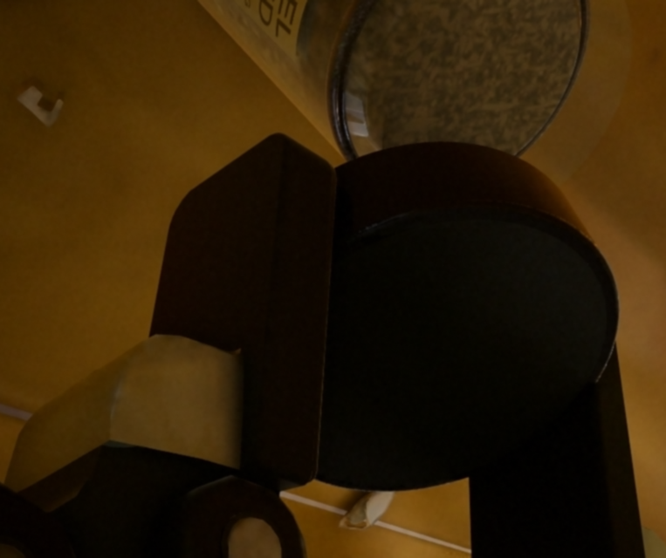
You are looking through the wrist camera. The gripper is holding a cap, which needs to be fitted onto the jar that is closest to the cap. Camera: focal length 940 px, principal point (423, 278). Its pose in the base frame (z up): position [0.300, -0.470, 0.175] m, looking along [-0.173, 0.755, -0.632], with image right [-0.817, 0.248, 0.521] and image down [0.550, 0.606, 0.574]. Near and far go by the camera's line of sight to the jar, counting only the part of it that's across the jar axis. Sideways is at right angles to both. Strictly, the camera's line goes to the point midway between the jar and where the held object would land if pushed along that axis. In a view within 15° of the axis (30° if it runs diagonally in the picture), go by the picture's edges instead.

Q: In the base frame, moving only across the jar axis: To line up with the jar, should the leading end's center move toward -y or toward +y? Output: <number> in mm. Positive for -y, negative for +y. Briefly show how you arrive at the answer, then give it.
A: Move toward the bottom of the picture ≈ -26.8 mm, along [0.94, 0.34, 0.00]
Move further from the camera ≈ 4.2 mm, along [-0.34, 0.94, 0.00]
y: -26.8 × 0.34 + 4.2 × 0.94 = -5.2 mm
Answer: 5.2
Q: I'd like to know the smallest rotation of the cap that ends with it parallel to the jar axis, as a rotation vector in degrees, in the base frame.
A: [-7, -15, 0]
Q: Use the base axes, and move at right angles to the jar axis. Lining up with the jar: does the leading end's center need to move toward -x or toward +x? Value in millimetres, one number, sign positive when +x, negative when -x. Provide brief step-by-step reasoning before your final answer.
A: Move toward the bottom of the picture ≈ -26.8 mm, along [0.94, 0.34, 0.00]
Move further from the camera ≈ 4.2 mm, along [-0.34, 0.94, 0.00]
x: -26.8 × 0.94 + 4.2 × -0.34 = -26.6 mm
Answer: -26.6
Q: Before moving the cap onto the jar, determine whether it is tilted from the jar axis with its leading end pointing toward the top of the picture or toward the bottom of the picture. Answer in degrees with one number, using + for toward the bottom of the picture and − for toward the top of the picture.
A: -12
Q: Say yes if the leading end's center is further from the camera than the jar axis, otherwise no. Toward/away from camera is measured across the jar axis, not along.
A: no
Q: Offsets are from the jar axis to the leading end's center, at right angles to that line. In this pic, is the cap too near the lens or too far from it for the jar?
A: Too near
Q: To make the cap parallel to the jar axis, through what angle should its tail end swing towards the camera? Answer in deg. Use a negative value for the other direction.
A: -12
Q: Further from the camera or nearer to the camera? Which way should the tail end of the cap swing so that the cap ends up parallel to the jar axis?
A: further
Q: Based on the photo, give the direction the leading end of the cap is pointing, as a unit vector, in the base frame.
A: [-0.26, 0.12, -0.96]
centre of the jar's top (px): (514, 104)
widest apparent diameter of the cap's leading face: 364 px
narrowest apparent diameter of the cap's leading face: 269 px
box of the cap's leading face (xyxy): [229, 140, 580, 423]
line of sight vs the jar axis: 48 degrees
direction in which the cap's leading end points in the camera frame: [-0.26, -0.62, 0.74]
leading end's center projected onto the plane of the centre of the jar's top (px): (360, 238)
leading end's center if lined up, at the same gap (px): (577, 154)
